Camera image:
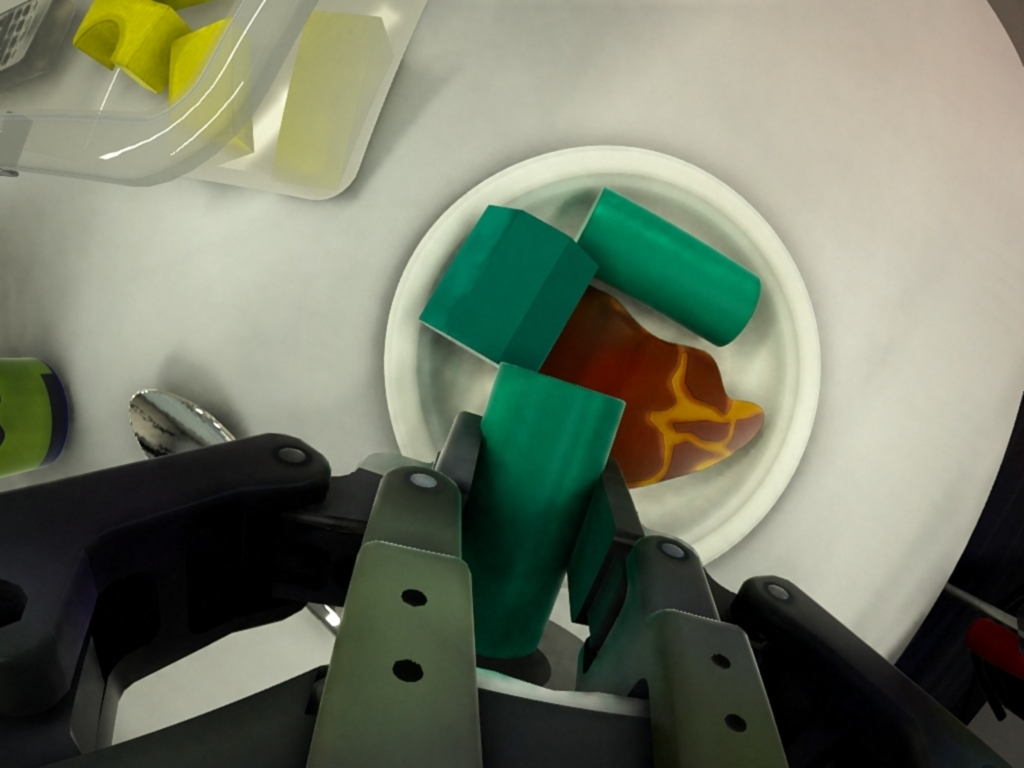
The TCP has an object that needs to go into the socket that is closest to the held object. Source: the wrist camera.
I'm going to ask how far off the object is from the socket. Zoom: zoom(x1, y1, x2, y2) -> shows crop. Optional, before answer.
zoom(190, 298, 660, 768)
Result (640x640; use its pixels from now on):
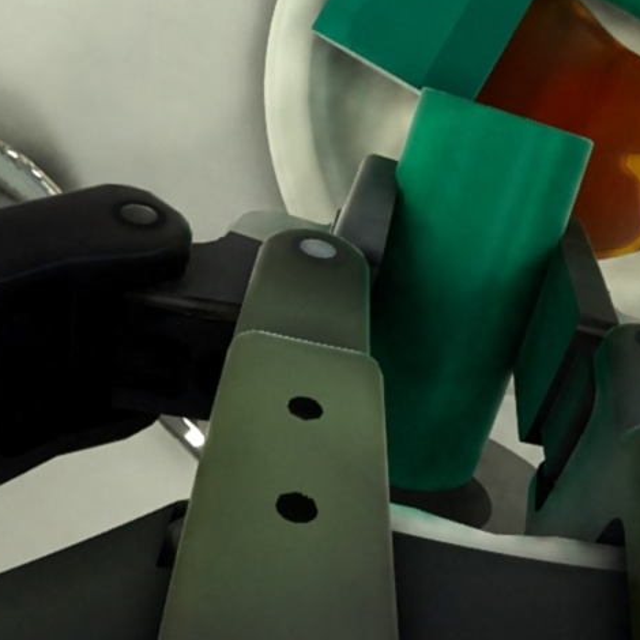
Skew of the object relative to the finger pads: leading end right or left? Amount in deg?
0.1 degrees left
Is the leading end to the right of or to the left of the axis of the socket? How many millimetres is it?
4 mm left
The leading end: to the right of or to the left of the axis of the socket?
left
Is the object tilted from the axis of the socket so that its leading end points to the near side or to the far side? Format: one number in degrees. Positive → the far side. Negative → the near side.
0.0
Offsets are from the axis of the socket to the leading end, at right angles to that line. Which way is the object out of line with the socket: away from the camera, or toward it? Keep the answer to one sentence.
It is out of line toward the camera.
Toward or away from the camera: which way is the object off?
Toward the camera
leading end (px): (396, 445)
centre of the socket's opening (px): (407, 483)
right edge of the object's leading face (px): (474, 471)
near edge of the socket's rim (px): (392, 529)
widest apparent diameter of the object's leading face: 165 px
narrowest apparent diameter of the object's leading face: 74 px
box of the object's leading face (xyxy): [316, 404, 474, 492]
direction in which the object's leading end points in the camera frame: [-0.31, 0.95, 0.03]
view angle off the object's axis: 62.5 degrees
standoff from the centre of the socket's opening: 8 mm
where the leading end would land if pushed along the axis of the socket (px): (383, 482)
